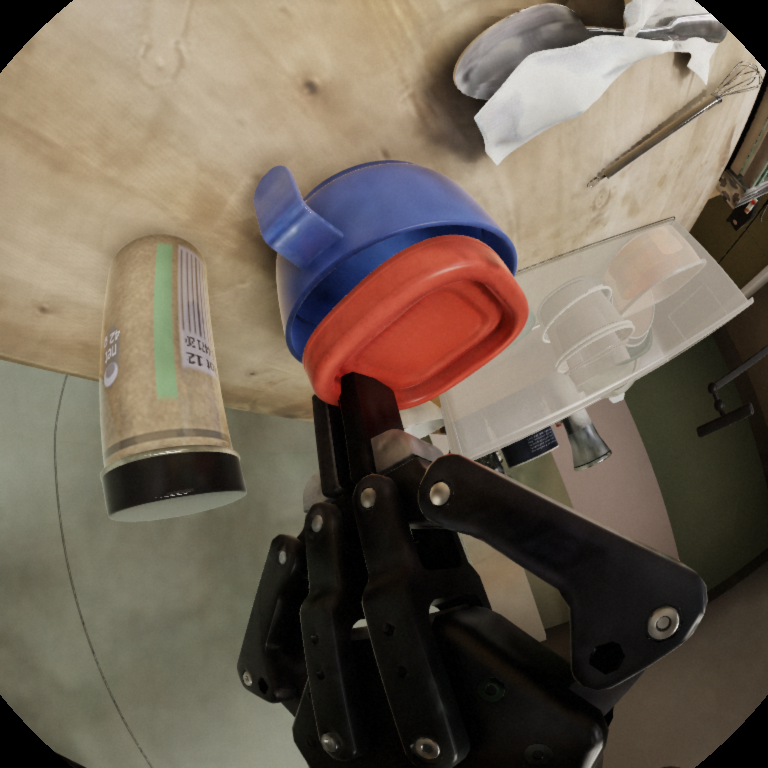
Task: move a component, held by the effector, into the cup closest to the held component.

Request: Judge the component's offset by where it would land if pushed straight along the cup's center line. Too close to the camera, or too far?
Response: Too close.
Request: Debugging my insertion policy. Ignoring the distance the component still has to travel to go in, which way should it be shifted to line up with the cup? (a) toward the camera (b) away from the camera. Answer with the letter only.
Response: b
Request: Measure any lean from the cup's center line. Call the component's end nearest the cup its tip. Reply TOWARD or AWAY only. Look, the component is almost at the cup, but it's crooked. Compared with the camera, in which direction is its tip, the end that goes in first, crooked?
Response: AWAY
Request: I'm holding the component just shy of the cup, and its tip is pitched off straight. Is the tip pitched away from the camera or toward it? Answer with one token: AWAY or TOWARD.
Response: AWAY
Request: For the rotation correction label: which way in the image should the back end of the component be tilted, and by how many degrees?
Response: Left, 4°
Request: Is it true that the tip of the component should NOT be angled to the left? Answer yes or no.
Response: yes
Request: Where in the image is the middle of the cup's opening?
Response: (409, 314)
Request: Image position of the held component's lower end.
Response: (418, 334)
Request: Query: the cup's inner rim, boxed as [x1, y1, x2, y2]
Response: [291, 226, 513, 371]
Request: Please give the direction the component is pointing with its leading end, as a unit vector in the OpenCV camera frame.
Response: [-0.37, -0.83, 0.42]
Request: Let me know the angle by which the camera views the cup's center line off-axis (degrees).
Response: 63 degrees
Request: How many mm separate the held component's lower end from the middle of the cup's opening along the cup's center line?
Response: 24.4 mm
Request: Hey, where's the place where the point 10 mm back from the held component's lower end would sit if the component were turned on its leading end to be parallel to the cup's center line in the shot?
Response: (430, 361)
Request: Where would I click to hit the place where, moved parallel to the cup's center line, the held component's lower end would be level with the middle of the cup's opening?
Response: (391, 277)
